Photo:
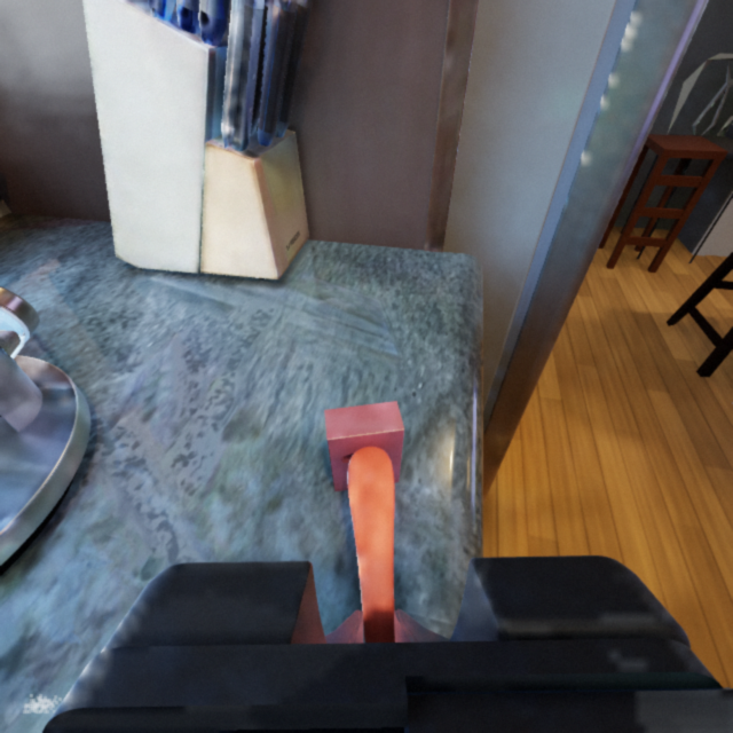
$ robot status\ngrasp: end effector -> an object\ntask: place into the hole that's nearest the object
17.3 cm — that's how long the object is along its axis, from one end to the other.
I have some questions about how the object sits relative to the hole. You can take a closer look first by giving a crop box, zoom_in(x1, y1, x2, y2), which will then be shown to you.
zoom_in(200, 370, 470, 640)
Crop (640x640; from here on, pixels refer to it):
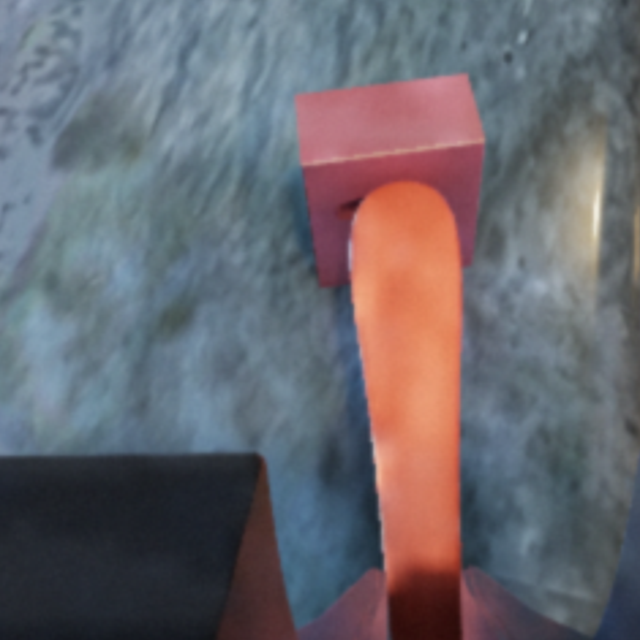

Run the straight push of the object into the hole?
No. Tilt the object's rear end 6° to the right and 6° toward the viewer, pivoting on its leading end. Shift the object 4 mm to the left and 6 mm away from the viewer. Then guide it straight in.

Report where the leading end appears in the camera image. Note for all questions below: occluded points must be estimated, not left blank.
[402, 185]

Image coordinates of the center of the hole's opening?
[387, 203]

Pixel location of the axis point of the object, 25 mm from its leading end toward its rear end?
[410, 301]

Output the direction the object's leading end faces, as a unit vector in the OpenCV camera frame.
[-0.06, -0.76, 0.64]

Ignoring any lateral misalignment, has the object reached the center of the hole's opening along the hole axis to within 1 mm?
yes

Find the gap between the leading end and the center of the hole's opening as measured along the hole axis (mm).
0

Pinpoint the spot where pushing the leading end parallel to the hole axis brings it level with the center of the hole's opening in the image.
[402, 184]
